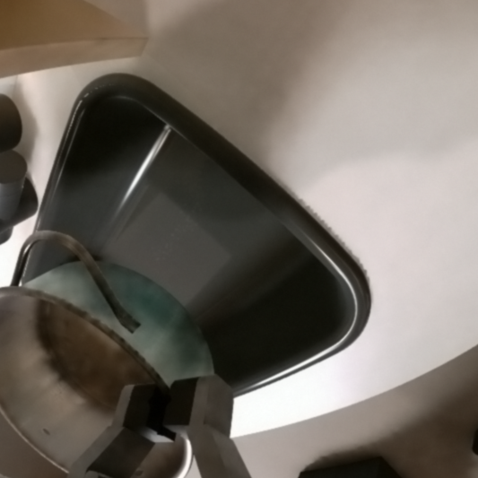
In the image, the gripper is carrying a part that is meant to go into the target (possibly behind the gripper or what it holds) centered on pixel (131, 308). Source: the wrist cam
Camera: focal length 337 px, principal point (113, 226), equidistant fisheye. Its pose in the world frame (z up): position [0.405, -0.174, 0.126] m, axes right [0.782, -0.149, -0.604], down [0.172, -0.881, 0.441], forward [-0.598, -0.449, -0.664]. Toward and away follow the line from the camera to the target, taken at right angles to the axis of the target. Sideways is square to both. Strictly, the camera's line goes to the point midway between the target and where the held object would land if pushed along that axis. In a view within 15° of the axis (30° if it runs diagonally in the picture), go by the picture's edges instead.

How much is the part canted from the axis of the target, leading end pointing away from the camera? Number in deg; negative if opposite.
14

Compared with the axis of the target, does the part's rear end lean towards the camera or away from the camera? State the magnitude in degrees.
towards, 14 degrees

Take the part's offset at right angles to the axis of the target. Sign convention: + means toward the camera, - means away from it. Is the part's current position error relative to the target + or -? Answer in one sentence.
The error is +.

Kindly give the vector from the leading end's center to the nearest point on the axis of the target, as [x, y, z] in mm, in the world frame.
[-16.3, -2.8, 0.0]

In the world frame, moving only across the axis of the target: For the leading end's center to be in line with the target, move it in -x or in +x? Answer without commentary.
-x

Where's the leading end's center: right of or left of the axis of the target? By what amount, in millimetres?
right, 12 mm

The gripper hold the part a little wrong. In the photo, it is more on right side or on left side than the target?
Right side

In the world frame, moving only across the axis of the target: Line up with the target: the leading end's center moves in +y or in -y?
-y
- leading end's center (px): (119, 349)
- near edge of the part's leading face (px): (171, 297)
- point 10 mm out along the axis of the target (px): (121, 317)
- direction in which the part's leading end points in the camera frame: [0.51, -0.27, 0.82]
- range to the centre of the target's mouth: 21.3 cm
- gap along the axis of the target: 33 mm
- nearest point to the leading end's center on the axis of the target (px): (97, 342)
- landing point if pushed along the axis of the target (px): (152, 312)
